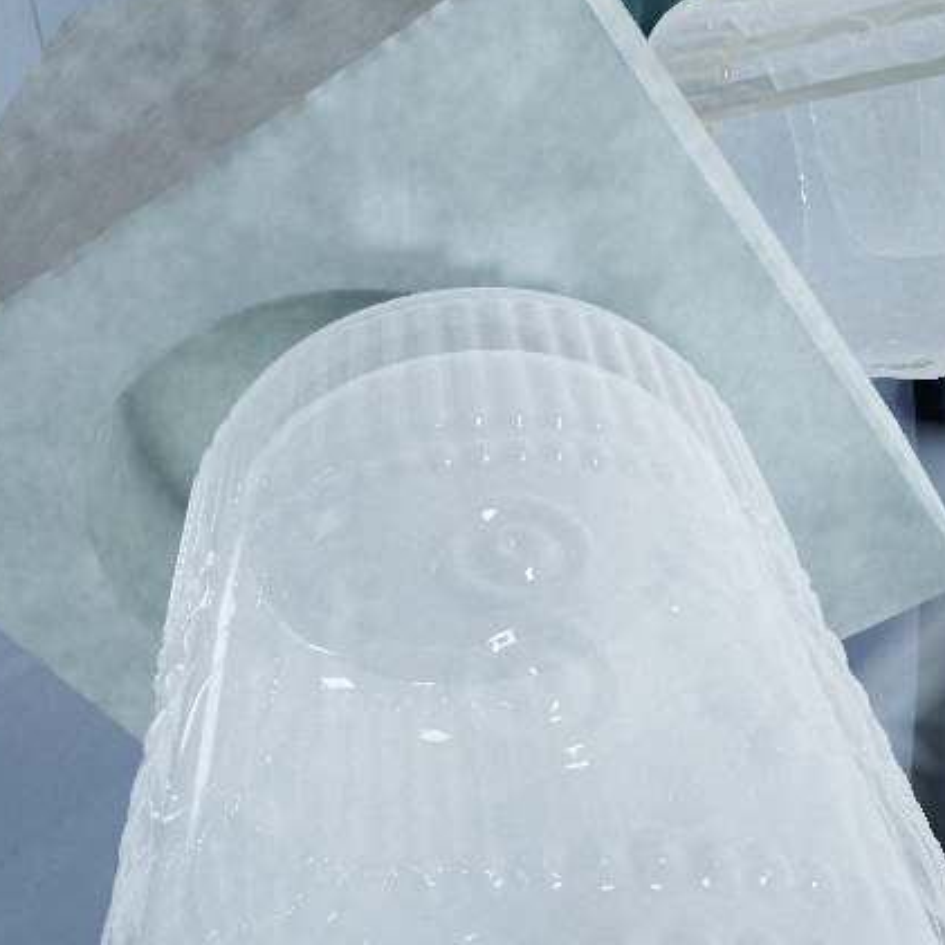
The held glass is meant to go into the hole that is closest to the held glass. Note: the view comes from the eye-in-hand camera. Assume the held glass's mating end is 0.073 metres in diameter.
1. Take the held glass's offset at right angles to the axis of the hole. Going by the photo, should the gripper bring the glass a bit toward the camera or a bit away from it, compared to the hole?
A bit away from the camera, 5.5 mm.

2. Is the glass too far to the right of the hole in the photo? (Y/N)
Y

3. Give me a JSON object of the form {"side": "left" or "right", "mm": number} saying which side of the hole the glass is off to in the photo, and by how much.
{"side": "right", "mm": 14.3}

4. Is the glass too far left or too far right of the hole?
right

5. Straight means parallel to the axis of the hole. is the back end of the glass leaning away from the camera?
yes

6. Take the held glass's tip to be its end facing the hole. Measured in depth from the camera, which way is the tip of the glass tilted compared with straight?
Toward the camera

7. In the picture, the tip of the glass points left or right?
left
